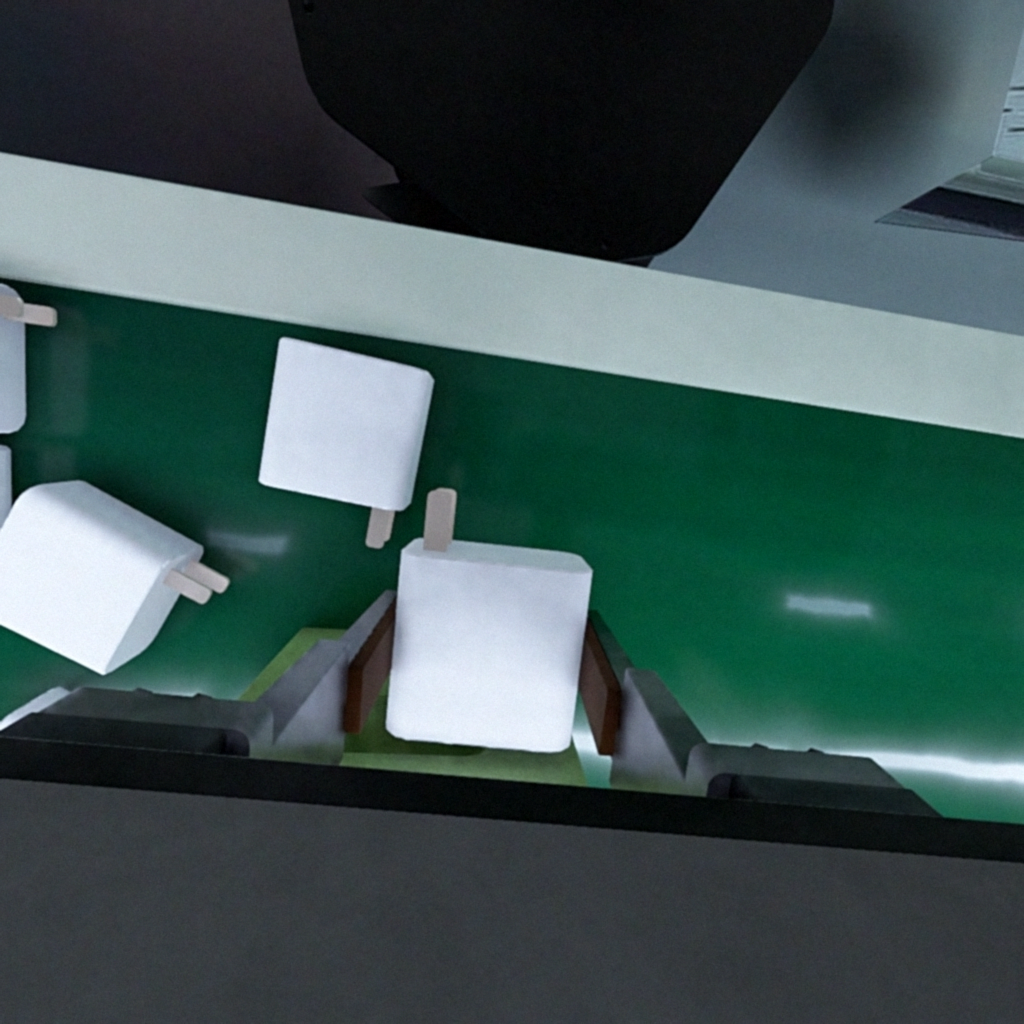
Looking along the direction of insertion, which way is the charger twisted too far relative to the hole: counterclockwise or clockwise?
clockwise
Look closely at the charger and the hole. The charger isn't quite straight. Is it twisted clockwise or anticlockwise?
clockwise
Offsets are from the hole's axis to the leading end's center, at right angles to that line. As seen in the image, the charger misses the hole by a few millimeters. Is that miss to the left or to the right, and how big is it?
To the right, 22.7 mm
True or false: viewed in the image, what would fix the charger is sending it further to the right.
False
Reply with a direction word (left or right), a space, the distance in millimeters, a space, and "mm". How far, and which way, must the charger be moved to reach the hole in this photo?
left 22.7 mm
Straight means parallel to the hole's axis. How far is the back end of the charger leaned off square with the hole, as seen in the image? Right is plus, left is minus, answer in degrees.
1.9°
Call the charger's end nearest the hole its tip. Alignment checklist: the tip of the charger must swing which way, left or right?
right
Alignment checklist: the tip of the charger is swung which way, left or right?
left
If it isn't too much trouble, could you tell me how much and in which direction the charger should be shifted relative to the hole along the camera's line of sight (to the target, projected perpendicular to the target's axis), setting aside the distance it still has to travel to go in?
3.1 mm away from the camera
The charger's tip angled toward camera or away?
toward
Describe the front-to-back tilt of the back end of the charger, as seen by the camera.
Leaning away from the camera
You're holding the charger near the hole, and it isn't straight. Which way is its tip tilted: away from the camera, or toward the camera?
toward
